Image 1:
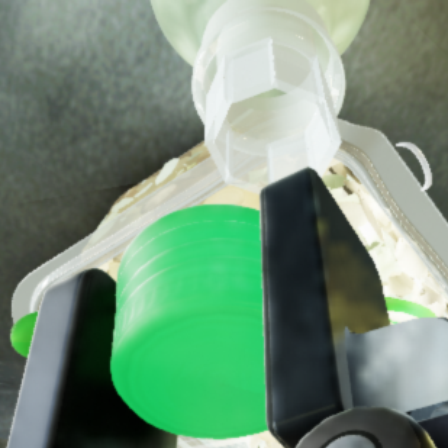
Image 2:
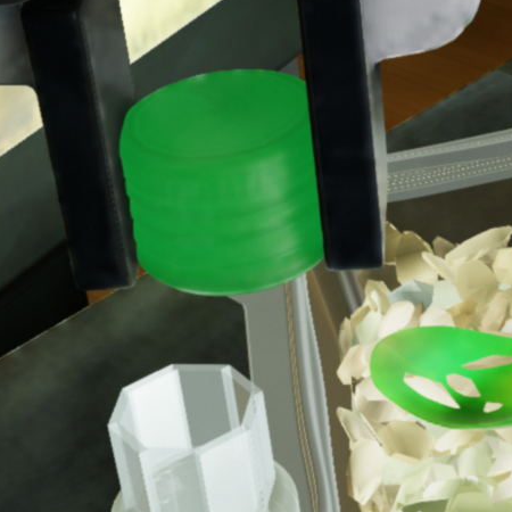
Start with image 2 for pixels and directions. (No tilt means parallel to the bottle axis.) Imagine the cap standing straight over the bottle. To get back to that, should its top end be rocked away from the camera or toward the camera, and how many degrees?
Toward the camera, 3 degrees.

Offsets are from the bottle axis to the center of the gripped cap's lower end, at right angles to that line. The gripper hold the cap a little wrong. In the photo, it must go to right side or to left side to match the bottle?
Left side
